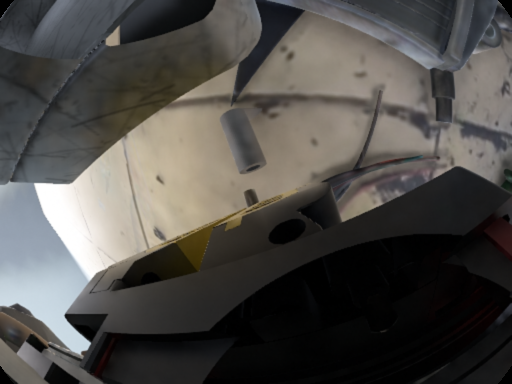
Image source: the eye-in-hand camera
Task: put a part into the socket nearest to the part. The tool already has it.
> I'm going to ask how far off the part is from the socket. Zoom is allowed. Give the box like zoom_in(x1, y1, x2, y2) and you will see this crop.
zoom_in(190, 140, 290, 240)
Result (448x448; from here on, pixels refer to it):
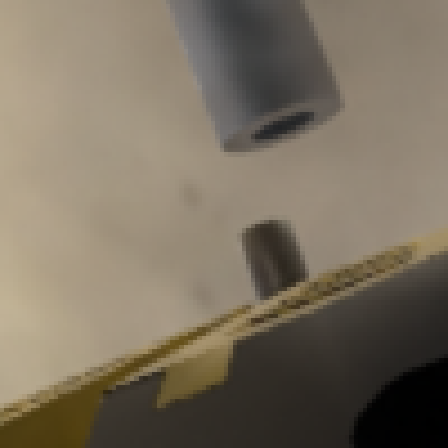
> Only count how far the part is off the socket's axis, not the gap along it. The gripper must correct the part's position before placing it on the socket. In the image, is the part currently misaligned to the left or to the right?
To the left
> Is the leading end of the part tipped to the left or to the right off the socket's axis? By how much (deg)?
Right, 2°
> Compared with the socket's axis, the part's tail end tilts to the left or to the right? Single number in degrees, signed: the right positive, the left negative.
-2
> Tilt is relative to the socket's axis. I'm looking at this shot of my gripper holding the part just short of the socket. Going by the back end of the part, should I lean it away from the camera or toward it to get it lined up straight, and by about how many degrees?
Away from the camera, 9°
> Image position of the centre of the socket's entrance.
(283,126)
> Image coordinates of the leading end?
(264,230)
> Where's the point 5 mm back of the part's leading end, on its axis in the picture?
(277,270)
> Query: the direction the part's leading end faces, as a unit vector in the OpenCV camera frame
[-0.31, -0.90, 0.30]
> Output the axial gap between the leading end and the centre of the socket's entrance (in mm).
11 mm
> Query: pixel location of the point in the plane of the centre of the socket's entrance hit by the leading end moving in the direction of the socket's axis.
(232,146)
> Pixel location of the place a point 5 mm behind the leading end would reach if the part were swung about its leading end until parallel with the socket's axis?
(279,270)
